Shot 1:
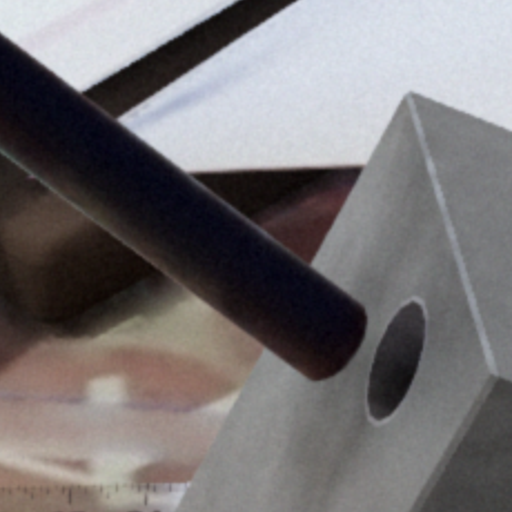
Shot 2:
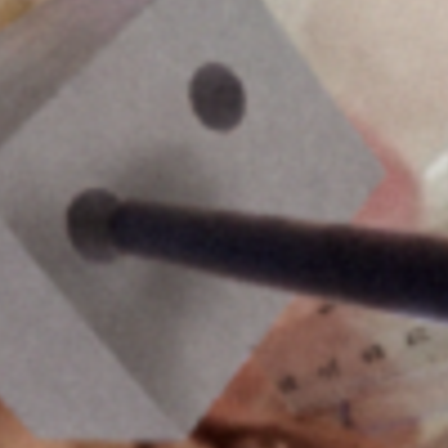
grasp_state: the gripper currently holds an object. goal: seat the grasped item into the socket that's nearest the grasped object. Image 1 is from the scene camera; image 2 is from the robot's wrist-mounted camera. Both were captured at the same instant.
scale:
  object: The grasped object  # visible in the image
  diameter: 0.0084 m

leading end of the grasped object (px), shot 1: [338, 344]
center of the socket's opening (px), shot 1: [395, 360]
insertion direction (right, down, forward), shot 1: [0.92, 0.37, 0.11]
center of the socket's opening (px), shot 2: [99, 225]
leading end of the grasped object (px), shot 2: [134, 227]
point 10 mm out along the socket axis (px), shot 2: [139, 217]
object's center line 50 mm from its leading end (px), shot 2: [296, 256]
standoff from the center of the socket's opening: 0.4 cm
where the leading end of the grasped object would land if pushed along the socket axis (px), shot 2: [116, 230]
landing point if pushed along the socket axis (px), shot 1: [383, 361]
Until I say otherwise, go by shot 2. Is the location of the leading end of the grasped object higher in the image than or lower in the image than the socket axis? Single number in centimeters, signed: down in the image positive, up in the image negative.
0.1
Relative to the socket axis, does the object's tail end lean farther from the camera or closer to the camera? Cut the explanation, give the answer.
closer
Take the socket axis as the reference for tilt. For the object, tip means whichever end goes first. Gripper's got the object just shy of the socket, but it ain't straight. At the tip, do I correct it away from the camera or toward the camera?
Toward
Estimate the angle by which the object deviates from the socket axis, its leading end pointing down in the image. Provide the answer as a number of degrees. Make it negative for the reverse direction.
-8
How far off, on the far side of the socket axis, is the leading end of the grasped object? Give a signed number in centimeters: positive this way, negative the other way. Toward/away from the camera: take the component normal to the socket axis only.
0.3
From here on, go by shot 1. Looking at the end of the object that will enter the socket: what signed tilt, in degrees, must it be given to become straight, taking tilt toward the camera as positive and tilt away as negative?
10°
